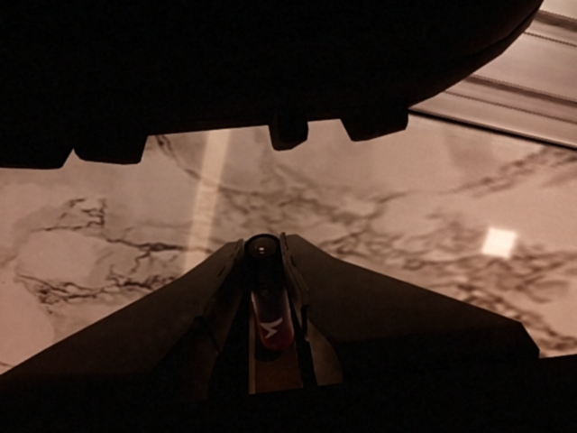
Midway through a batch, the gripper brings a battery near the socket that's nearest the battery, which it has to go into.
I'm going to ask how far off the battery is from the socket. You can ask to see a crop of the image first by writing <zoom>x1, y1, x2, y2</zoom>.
<zoom>230, 260, 390, 420</zoom>
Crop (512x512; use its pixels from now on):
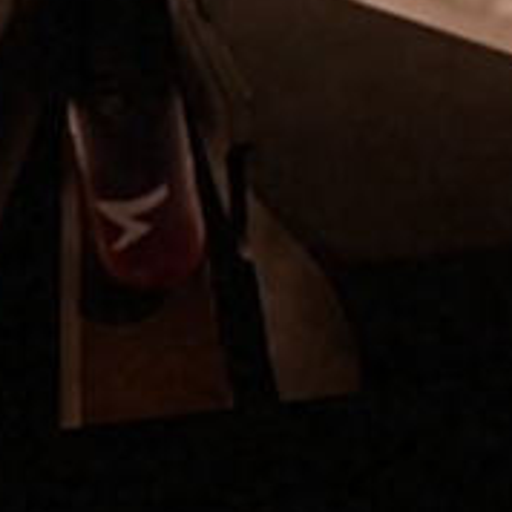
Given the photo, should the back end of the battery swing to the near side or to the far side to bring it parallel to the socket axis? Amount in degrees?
Far side, 1°
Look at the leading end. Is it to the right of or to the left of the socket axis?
Right
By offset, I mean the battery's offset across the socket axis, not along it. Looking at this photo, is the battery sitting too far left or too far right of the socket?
It's sitting too far right.
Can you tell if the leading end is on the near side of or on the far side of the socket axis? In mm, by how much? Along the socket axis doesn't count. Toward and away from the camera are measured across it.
Near side, 2 mm
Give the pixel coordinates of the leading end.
(151, 248)
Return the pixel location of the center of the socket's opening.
(119, 271)
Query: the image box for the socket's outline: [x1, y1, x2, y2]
[62, 220, 177, 324]
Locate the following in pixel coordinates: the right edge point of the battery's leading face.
(201, 236)
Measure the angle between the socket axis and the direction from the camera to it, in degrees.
31°
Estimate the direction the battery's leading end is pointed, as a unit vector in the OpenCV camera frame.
[0.07, 0.71, 0.70]
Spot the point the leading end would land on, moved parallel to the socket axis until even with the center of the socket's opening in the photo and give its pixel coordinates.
(157, 279)
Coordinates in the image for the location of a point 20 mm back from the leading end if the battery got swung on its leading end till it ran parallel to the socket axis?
(127, 129)
